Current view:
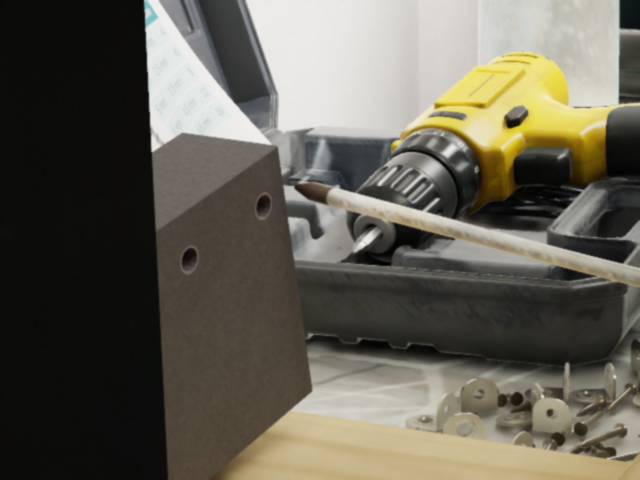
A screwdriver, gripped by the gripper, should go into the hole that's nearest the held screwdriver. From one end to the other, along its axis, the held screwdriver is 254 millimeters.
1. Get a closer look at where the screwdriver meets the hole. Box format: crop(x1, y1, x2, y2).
crop(210, 120, 370, 280)
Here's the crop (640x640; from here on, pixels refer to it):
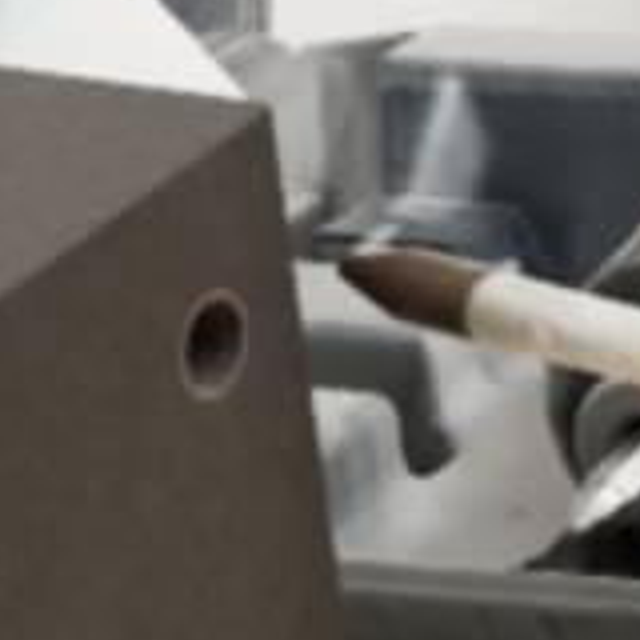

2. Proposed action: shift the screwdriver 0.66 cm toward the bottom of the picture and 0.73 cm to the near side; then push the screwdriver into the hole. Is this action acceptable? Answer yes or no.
No. Swing the screwdriver's tail end 4° toward the top of the picture, pivoting on its leading end. Then make that move, and slide it straight in.

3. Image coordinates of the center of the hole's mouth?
[214, 344]

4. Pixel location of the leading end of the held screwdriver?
[342, 267]

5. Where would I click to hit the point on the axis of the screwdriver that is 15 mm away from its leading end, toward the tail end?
[518, 310]

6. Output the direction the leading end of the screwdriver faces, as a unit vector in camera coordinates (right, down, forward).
[-0.80, -0.21, 0.56]

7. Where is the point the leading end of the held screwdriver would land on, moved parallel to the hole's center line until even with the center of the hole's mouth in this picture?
[286, 259]
